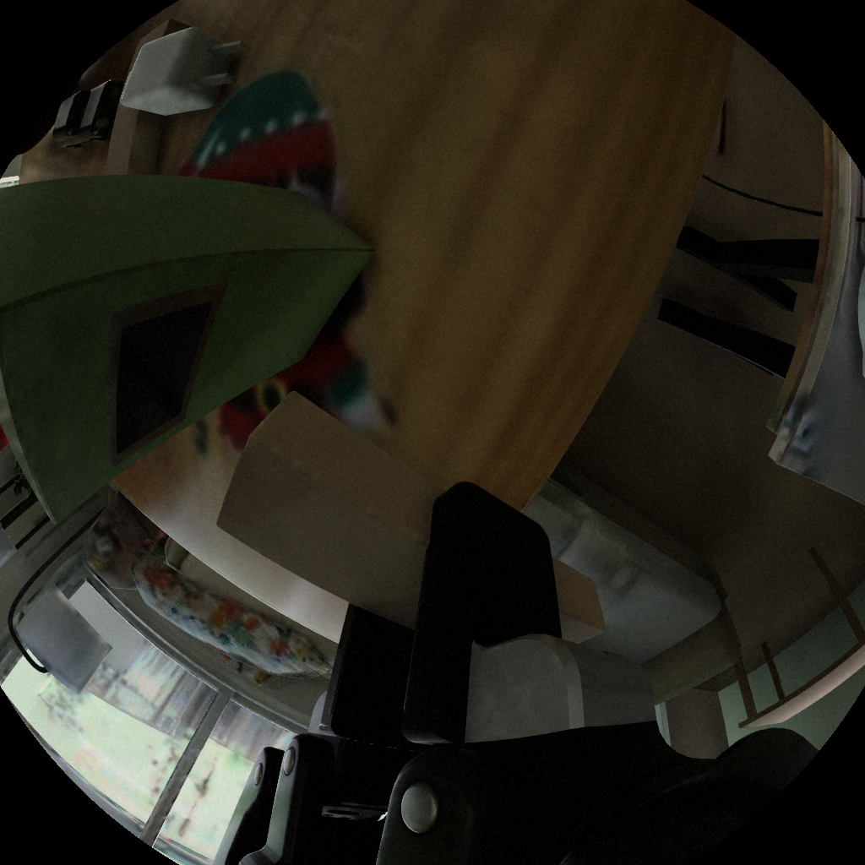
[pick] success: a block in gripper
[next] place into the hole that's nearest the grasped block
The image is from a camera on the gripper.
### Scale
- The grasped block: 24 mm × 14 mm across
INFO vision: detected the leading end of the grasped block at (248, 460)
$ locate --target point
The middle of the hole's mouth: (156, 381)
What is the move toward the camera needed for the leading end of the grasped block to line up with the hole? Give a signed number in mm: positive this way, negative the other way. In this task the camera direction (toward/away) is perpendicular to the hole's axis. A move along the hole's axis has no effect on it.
7.5
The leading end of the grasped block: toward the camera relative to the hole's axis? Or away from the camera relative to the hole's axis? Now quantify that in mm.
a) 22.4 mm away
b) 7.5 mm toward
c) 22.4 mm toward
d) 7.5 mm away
d
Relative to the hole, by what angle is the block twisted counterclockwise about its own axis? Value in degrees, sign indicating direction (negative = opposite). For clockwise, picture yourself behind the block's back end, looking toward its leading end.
-4
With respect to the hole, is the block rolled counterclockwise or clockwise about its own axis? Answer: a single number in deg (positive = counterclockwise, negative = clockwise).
-4
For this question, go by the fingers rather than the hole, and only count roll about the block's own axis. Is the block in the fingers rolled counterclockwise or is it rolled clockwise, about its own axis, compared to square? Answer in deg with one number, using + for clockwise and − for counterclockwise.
3
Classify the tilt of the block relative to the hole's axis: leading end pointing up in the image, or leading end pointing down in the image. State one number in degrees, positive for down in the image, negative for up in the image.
9
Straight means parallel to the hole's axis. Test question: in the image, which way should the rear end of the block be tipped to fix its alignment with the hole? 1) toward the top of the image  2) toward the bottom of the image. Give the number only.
2
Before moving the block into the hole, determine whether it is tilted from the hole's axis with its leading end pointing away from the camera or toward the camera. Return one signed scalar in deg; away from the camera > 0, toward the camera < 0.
-4
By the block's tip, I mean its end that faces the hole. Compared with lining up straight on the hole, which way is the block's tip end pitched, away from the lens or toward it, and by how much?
Toward the lens, 4°
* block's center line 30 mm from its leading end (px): (400, 553)
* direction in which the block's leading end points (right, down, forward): [-0.79, -0.55, -0.26]
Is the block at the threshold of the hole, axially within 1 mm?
no
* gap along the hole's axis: 18.1 mm
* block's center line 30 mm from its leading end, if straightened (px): (389, 577)
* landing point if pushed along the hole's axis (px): (180, 388)
